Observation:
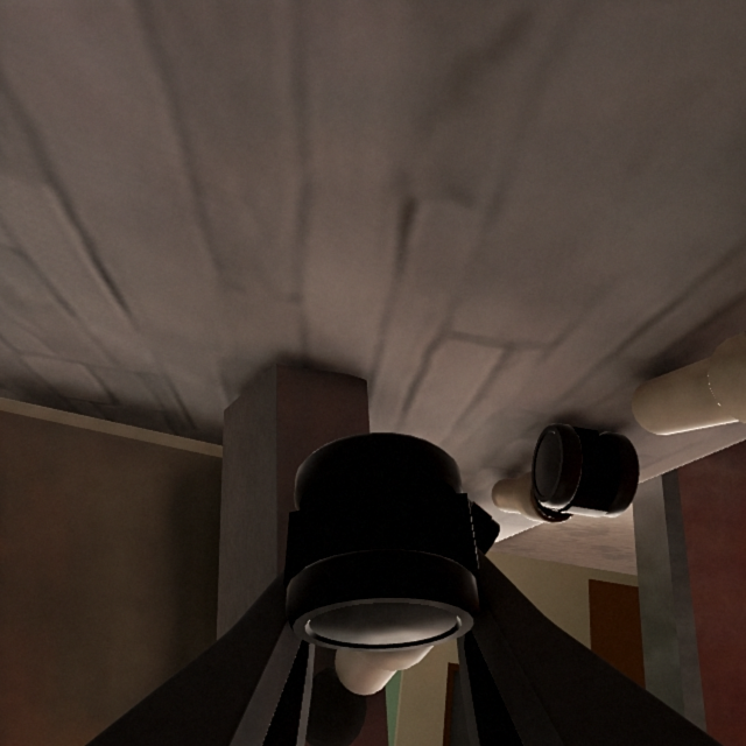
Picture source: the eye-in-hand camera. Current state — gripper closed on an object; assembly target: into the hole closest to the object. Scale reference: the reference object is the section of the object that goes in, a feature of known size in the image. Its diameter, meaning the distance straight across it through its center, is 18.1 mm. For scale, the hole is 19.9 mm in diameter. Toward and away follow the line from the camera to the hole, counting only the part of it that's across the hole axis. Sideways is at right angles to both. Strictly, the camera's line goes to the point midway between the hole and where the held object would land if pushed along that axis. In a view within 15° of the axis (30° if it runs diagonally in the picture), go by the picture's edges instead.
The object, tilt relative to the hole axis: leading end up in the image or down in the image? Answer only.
Down
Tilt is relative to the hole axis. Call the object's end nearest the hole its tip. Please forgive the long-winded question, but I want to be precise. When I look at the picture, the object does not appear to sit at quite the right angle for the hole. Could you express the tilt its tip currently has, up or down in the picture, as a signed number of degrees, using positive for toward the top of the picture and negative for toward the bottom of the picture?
-12°
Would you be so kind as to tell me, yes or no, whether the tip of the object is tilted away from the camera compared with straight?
Yes
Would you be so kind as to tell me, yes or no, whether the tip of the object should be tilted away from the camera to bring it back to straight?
No
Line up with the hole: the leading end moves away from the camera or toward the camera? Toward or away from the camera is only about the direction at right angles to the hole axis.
Toward
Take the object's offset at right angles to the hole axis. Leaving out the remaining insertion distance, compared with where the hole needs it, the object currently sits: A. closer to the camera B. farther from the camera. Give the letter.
B
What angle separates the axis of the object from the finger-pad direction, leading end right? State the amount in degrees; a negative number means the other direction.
-10
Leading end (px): [363, 662]
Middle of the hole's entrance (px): [334, 708]
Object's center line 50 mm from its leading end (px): [401, 601]
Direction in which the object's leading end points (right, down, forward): [-0.17, 0.64, 0.75]
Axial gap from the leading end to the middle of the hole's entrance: 0.40 cm
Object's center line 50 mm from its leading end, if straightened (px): [488, 687]
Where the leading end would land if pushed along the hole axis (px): [356, 660]
